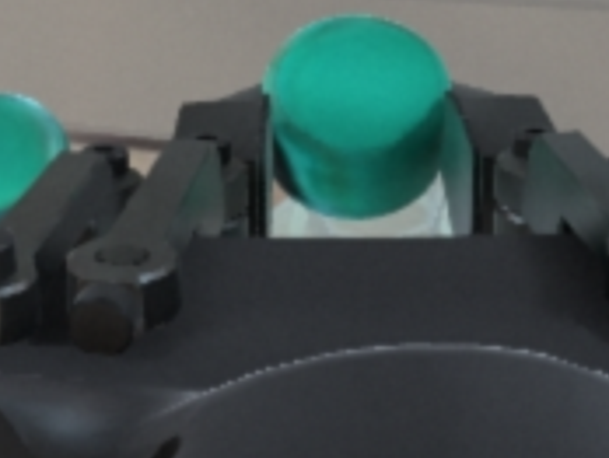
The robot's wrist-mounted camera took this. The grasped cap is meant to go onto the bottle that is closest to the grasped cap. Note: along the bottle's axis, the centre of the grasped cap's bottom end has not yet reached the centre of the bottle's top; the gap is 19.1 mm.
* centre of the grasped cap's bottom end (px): (354, 143)
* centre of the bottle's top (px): (377, 187)
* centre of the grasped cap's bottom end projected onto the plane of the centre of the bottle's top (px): (351, 201)
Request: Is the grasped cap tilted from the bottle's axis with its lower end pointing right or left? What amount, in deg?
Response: 0°
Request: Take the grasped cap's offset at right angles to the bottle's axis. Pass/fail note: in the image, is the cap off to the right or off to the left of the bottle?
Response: Off to the left
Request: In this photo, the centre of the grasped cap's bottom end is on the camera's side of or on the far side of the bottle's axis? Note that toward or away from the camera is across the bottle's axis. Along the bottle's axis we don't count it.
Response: camera's side
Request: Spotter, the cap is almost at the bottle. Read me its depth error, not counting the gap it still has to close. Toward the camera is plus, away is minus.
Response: +3.3 mm
